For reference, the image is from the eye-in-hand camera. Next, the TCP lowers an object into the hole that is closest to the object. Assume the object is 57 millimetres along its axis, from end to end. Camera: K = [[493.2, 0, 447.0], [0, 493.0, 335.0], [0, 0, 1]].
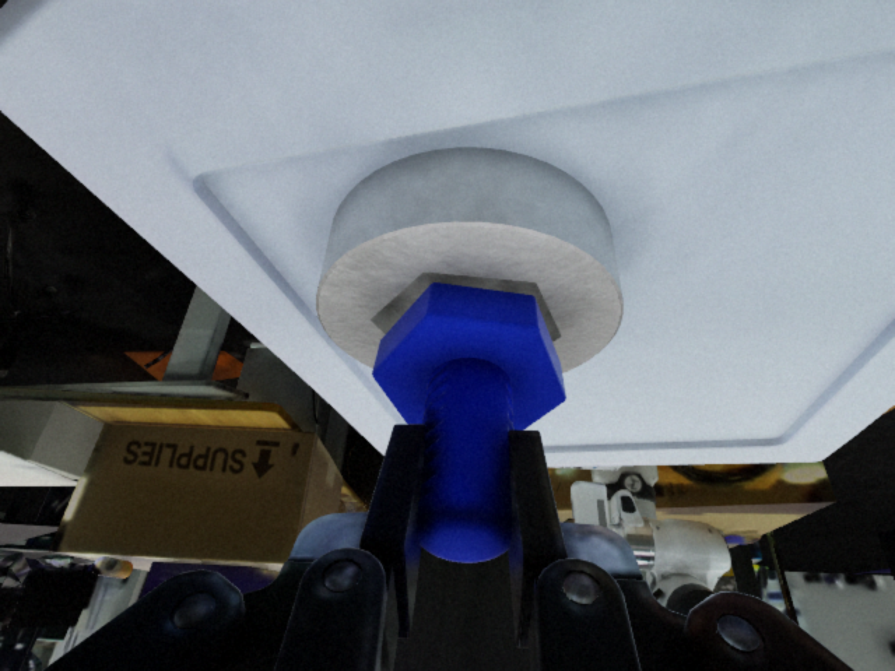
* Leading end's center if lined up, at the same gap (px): (466, 356)
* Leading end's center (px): (470, 352)
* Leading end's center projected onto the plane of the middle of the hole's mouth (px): (471, 323)
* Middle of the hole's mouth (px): (467, 328)
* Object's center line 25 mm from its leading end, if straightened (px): (468, 436)
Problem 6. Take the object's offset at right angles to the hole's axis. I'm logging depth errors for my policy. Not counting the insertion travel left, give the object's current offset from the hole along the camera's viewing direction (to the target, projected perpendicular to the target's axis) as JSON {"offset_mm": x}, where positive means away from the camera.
{"offset_mm": -2.7}
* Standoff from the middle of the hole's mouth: 9.5 mm
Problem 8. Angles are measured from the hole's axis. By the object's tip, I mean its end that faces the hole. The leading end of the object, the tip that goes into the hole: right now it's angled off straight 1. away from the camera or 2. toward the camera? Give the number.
1
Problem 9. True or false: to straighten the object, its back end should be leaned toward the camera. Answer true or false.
false
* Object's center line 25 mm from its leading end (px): (467, 420)
